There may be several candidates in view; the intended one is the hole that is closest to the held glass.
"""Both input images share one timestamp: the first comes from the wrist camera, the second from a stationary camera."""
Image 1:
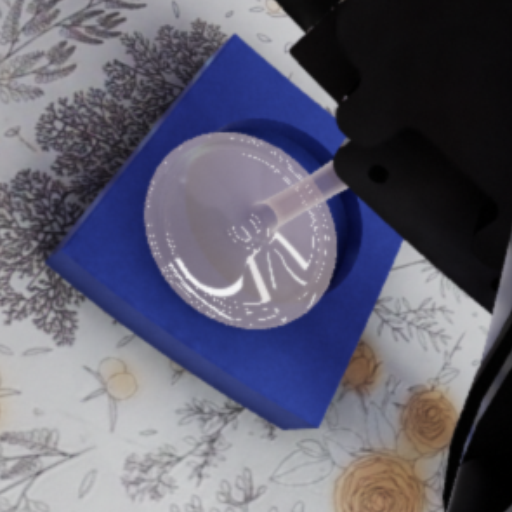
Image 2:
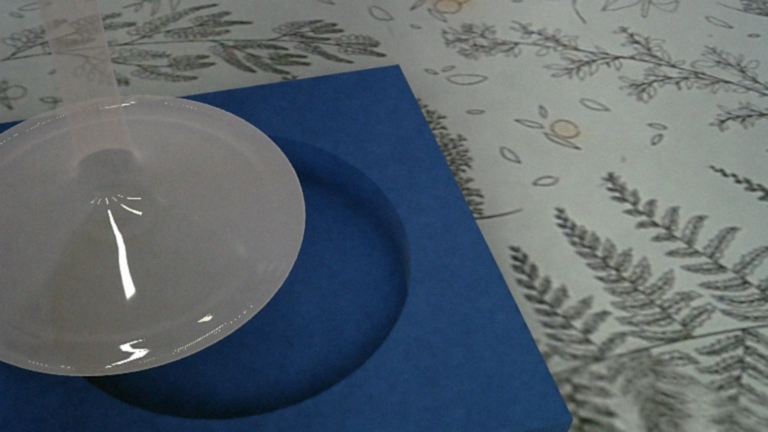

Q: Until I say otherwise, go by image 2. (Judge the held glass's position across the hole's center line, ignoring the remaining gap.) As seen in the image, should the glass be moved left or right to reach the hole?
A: Right
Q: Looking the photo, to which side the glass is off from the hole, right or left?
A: Left
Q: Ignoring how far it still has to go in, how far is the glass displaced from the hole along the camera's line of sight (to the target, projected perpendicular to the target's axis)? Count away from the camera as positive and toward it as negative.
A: +8.2 mm
